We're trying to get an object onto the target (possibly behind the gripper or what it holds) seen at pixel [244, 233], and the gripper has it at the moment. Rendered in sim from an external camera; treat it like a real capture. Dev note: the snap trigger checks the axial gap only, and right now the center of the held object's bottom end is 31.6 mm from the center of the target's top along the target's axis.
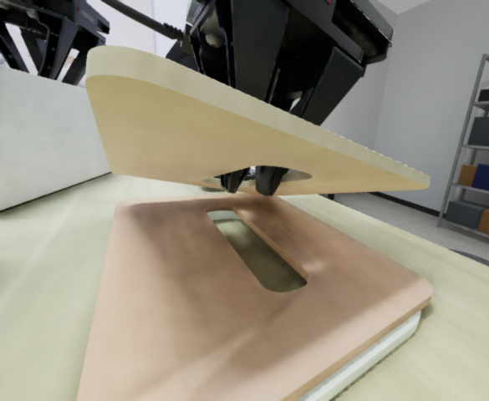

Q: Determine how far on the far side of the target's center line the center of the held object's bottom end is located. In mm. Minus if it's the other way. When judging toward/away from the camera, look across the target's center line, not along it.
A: 0.2

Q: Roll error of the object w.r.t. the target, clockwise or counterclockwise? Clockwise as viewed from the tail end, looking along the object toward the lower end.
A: Counterclockwise

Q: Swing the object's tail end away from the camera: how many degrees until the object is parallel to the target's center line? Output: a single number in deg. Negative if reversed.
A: -19

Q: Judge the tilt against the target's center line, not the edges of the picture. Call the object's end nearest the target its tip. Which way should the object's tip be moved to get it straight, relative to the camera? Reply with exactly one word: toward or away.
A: away

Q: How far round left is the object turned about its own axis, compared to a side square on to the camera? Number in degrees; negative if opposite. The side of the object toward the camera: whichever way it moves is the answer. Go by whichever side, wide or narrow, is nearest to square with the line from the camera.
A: -23

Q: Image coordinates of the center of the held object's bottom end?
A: x=246, y=179

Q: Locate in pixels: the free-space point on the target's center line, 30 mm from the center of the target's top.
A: x=246, y=182

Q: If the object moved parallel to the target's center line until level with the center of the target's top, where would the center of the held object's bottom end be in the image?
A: x=244, y=233

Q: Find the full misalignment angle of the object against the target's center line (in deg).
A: 20°
